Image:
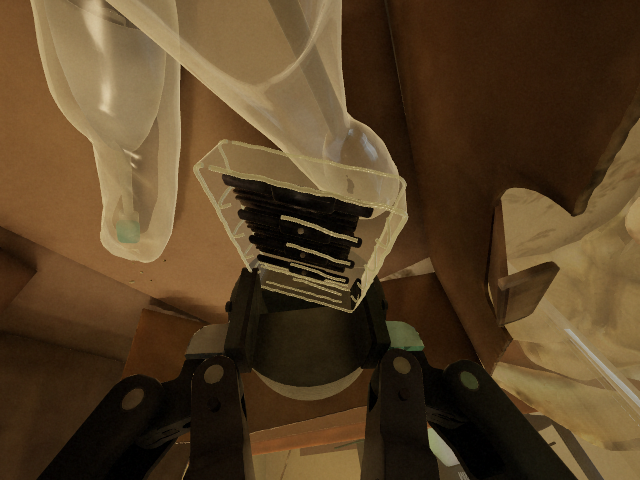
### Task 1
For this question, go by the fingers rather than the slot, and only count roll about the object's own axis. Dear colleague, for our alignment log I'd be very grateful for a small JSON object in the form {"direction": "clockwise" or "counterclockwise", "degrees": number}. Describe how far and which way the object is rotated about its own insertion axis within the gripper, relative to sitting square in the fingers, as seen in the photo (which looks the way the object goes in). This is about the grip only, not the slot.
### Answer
{"direction": "clockwise", "degrees": 17.7}
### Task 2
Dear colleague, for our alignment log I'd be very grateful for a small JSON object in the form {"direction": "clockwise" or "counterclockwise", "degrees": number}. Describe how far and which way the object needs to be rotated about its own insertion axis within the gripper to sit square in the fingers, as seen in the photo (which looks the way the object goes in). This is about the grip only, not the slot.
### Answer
{"direction": "counterclockwise", "degrees": 17.7}
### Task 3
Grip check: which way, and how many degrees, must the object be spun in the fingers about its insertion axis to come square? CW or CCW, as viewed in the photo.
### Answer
CCW 17.7°
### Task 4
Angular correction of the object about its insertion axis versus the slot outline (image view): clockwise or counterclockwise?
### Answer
counterclockwise
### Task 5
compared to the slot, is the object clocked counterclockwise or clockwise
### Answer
clockwise
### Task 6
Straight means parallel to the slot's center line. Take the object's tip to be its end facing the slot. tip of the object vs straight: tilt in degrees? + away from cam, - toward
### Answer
+9.6°
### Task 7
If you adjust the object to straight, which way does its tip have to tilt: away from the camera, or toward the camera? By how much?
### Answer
Toward the camera, 9.6 degrees
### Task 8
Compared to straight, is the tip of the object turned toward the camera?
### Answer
No
